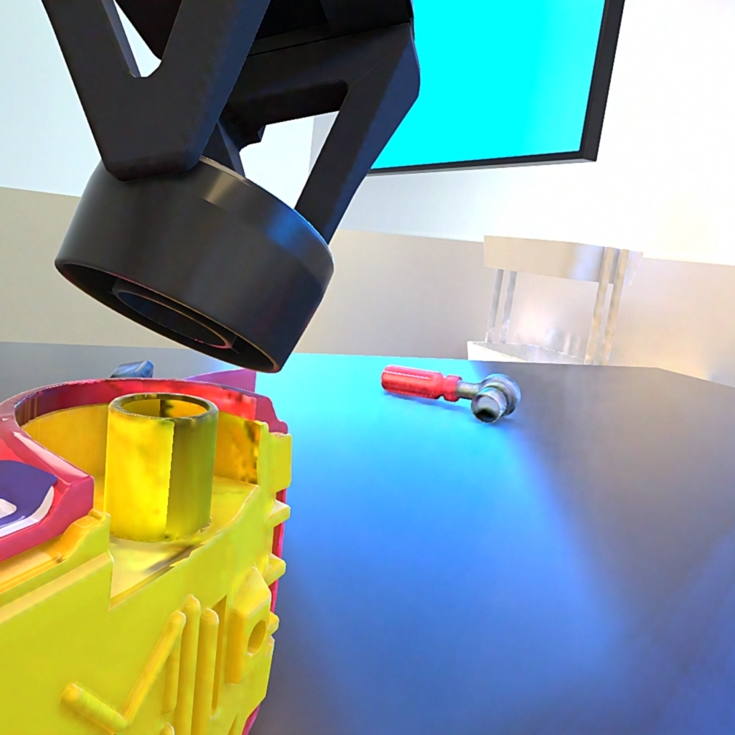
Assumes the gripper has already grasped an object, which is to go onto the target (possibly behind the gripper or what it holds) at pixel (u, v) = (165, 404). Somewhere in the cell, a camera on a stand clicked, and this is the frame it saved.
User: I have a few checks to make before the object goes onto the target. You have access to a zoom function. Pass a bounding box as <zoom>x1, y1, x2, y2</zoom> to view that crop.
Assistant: <zoom>0, 120, 420, 540</zoom>
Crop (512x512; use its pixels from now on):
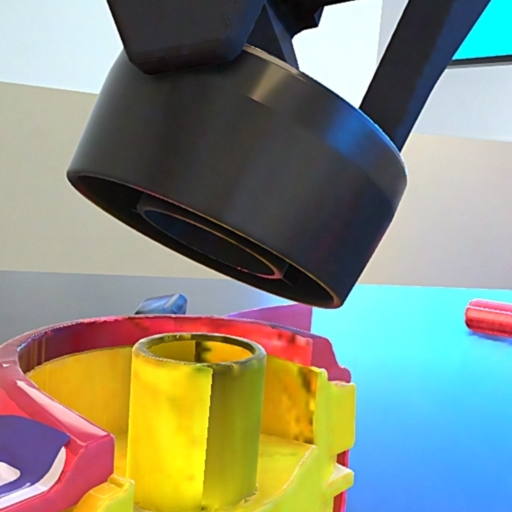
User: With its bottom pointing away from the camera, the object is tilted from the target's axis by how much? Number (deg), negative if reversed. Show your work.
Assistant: If it were straight, the object would be seen about 82° from end-on
It's seen about 99° from end-on
Its upper end leans 99 - 82 = 17° farther from the camera, so its bottom points closer to the camera
Answer: -17
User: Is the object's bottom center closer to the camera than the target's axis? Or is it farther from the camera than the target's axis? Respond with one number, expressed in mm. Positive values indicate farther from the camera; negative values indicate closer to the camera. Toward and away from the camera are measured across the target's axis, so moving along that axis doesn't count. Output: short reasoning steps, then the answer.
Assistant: Bottom at (209, 247), target at (201, 347)
Gap along the axis ≈ 16.0 mm
Pushed straight on, it lands at (202, 349)
Its miss has a component of 1.4 px closer to the camera
Scale that way ≈ 1.7 px/mm
Offset = 1.4 / 1.7 = 0.8 mm
Answer: -0.8
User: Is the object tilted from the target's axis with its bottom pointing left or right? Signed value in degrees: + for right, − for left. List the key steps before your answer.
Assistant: Bottom at (209, 247)
20 mm back along its center line: (265, 135)
If it were straight, that would be at (217, 113)
The difference has a component of 50.4 px right
At about 6.8 px/mm, that's 50.4 / 6.8 = 7.4 mm
Its upper end leans asin(7.4 / 20) = 22° that way, so its bottom points left
Answer: -22
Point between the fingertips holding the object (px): (269, 156)
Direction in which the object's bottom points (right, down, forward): [-0.38, 0.90, -0.22]
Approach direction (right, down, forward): [-0.12, 0.98, 0.18]
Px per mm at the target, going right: 6.7
